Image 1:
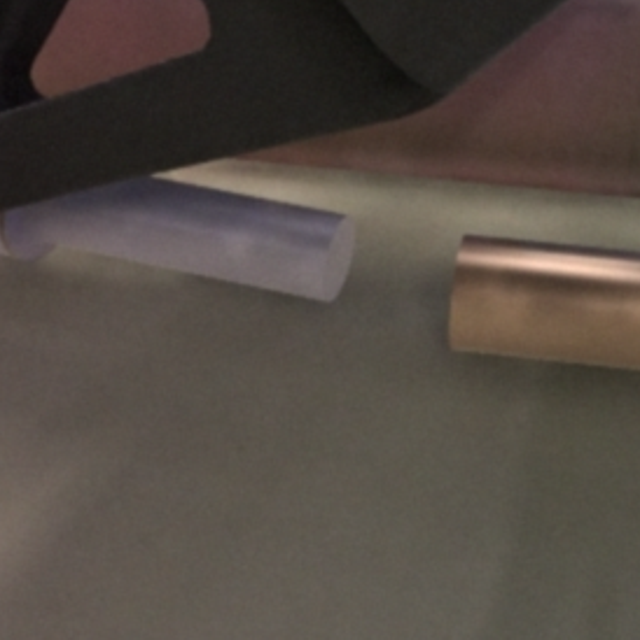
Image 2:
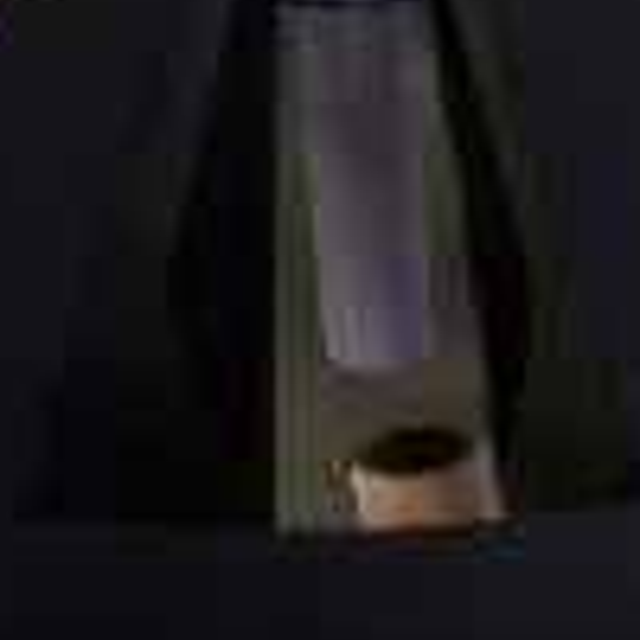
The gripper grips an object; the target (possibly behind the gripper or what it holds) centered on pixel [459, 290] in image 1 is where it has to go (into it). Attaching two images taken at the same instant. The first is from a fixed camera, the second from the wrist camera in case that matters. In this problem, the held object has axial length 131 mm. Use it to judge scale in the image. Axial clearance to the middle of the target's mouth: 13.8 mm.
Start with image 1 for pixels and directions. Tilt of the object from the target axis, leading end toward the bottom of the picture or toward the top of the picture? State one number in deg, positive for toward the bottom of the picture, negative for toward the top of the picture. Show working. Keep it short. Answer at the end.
Leading end at (339, 258)
30 mm back along its center line: (98, 210)
If it were straight, that would be at (88, 232)
The difference has a component of 23.4 px toward the top of the picture
At about 8.66 px/mm, that's 23.4 / 8.66 = 2.7 mm
Its rear end leans asin(2.7 / 30) = 5° that way, so its leading end points toward the bottom of the picture
So: 5
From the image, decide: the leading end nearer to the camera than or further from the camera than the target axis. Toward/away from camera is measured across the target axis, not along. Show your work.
Image 1: leading end at (339, 258), target at (459, 290)
Image 2: leading end at (380, 349), target at (418, 449)
Let g be the gap along the axis, d the offset away from image 1's camera, and s the offset downward in image 1
s ≈ -2.3 mm
In image 1 it looks 14.1 mm out along the axis: 0.99 g - 0.12 d = 14.1
In image 2 it looks -1.9 mm across the axis (right is positive): 0.93 d - 0.36 s = -1.9
Solving: g = 13.9 mm, d = -2.9 mm
So: nearer
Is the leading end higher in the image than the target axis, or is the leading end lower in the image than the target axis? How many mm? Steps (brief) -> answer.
Leading end at (339, 258), target at (459, 290)
Gap along the axis ≈ 13.8 mm
Pushed straight in, it lands at (458, 270)
Its miss has a component of 20.3 px toward the top of the picture
Scale that way ≈ 8.88 px/mm
Offset = 20.3 / 8.88 = 2.3 mm
So: higher, 2.3 mm
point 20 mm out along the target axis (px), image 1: (291, 273)
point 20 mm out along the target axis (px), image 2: (388, 281)
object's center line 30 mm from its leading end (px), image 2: (356, 67)
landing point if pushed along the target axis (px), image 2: (401, 465)
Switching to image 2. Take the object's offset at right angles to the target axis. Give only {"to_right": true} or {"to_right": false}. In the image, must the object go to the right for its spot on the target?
{"to_right": true}
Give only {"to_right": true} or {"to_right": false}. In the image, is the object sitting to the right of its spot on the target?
{"to_right": false}
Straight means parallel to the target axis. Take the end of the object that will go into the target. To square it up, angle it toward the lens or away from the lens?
Toward the lens
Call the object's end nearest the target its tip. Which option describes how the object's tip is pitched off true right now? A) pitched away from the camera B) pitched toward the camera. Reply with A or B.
A
